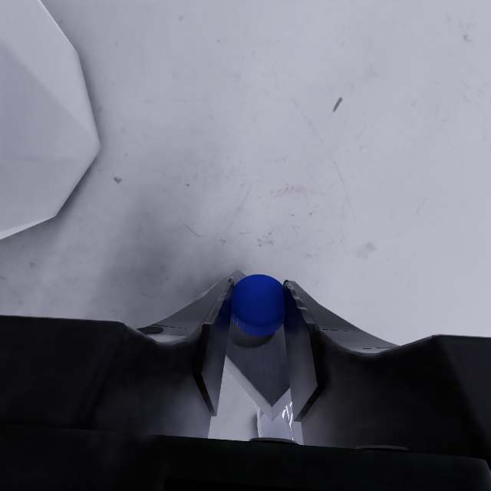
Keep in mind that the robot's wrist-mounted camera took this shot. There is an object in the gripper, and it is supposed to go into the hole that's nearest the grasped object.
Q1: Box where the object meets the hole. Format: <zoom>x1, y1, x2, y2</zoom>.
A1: <zoom>210, 250, 340, 380</zoom>
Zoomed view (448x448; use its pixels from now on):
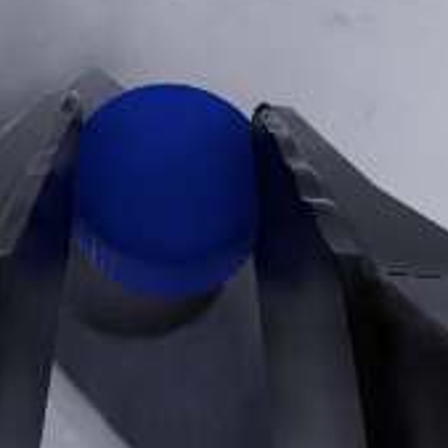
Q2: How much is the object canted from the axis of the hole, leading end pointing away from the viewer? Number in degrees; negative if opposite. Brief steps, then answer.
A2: If it were straight, the object would be seen about 35° from end-on
It's seen about 27° from end-on
Its tail end leans 35 - 27 = 8° toward the viewer, so its leading end points away from the viewer
So: 8
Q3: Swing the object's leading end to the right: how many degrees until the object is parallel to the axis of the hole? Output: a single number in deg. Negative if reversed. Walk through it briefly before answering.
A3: Leading end at [167, 203]
10 mm back along its center line: [169, 171]
If it were straight, that would be at [164, 163]
The difference has a component of 4.0 px to the right
At about 6.64 px/mm, that's 4.0 / 6.64 = 0.6 mm
Its tail end leans asin(0.6 / 10) = 3° that way, so its leading end points to the left
So: 3
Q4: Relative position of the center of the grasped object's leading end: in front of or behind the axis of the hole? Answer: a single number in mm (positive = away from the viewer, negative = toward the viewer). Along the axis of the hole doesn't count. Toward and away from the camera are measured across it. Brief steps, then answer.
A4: Leading end at [167, 203], hole at [137, 250]
Gap along the axis ≈ 23.7 mm
Pushed straight in, it lands at [172, 282]
Its miss has a component of 35.6 px toward the viewer
Scale that way ≈ 5.01 px/mm
Offset = 35.6 / 5.01 = 7.1 mm
So: -7.1
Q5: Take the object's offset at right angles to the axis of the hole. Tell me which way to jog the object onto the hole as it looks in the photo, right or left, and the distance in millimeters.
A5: Left, 5.6 millimeters
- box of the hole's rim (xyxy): [46, 174, 230, 337]
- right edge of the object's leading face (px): [263, 197]
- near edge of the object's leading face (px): [176, 298]
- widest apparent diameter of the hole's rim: 185 px
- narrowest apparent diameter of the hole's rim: 161 px
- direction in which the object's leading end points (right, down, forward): [0.00, 0.65, 0.76]
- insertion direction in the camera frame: [0.07, 0.75, 0.66]
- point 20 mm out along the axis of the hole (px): [130, 183]
